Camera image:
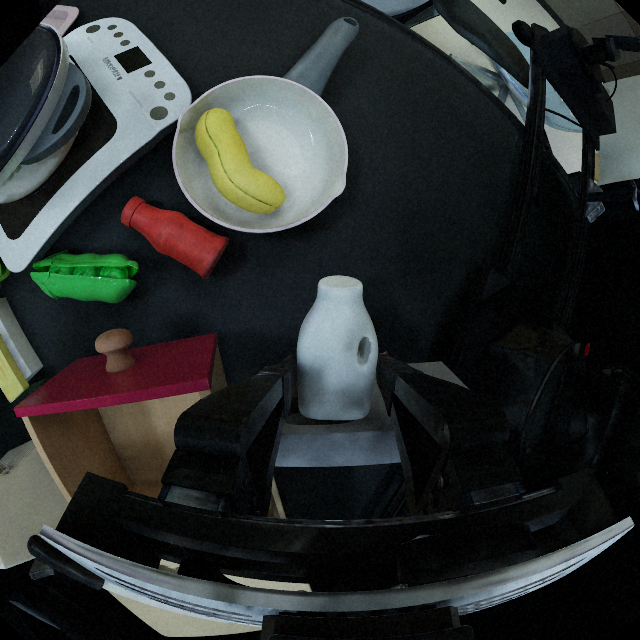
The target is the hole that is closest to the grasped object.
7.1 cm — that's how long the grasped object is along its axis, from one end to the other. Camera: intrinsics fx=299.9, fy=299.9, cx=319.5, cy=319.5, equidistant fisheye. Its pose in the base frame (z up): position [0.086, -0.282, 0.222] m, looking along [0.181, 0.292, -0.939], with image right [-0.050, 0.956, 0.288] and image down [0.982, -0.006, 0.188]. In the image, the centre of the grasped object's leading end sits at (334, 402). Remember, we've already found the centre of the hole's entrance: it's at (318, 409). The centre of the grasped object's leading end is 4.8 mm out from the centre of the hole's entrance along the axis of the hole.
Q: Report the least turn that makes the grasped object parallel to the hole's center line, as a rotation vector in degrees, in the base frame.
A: [2, -16, -1]

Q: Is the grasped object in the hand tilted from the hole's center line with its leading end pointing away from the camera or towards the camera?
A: Away

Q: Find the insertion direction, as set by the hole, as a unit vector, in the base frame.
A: [1.00, 0.10, 0.00]

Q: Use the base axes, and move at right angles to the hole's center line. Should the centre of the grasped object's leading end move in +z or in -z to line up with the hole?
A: -z

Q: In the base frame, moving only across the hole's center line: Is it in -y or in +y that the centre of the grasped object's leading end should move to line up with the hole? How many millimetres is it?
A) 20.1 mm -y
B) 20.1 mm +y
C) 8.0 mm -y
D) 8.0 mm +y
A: C

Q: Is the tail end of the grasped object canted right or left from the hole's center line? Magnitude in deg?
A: Right, 3.5°

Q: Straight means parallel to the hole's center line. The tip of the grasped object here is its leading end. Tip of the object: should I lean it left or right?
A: Right.
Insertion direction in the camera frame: [0.05, 0.98, 0.21]
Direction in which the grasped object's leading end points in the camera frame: [-0.02, 0.89, 0.46]
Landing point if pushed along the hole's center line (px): (334, 409)
